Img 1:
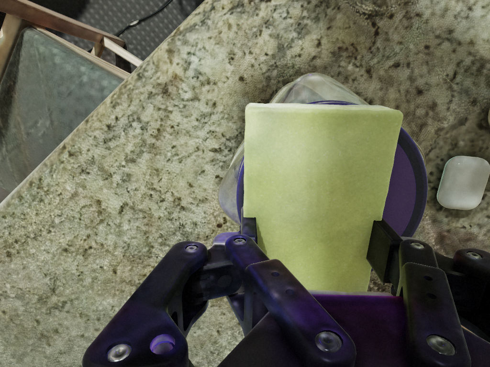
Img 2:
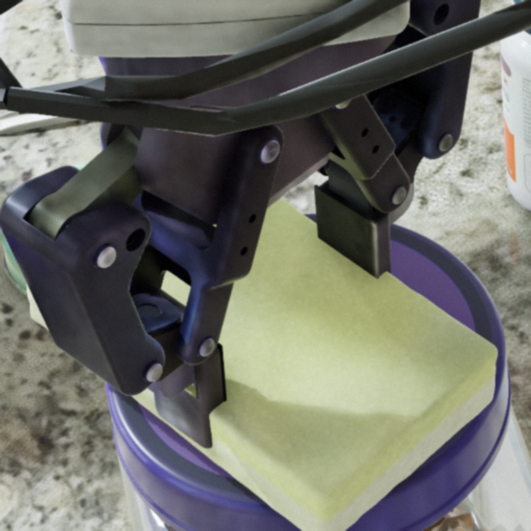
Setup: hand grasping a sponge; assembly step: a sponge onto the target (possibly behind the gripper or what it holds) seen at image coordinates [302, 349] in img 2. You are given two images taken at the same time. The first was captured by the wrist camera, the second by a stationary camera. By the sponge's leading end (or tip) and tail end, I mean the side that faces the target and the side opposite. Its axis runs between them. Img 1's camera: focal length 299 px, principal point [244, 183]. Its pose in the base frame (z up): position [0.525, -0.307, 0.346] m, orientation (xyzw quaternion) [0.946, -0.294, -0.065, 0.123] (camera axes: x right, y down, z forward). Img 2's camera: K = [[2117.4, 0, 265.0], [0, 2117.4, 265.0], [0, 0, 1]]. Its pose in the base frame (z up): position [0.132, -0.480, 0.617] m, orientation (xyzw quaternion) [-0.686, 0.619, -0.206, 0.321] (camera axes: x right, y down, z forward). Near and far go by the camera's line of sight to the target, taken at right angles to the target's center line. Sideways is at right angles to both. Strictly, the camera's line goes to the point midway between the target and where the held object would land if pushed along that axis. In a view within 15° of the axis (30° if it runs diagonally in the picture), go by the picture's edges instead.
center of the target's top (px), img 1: [330, 201]
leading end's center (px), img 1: [304, 208]
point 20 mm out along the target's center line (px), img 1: [339, 213]
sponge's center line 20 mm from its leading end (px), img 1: [311, 226]
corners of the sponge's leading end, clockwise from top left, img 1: [245, 102], [385, 104], [351, 292], [242, 289]
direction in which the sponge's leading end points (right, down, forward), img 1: [0.02, -0.37, 0.93]
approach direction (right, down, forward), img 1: [0.05, -0.27, 0.96]
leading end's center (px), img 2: [257, 356]
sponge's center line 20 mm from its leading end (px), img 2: [255, 309]
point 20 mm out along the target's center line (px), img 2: [295, 300]
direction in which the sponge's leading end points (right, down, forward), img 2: [0.02, 0.67, 0.74]
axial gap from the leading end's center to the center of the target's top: 12.5 mm
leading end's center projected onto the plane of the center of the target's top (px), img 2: [262, 386]
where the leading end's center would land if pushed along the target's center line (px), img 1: [302, 201]

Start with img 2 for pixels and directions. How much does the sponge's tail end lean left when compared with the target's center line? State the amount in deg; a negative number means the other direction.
-5

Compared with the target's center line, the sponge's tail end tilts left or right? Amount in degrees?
right, 5°

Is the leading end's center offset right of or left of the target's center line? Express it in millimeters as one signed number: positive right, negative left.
-12.8

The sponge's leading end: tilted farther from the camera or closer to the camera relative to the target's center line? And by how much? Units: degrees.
farther, 3°

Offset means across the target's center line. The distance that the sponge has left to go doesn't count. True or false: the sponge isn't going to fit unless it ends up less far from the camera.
False

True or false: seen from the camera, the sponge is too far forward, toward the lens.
True
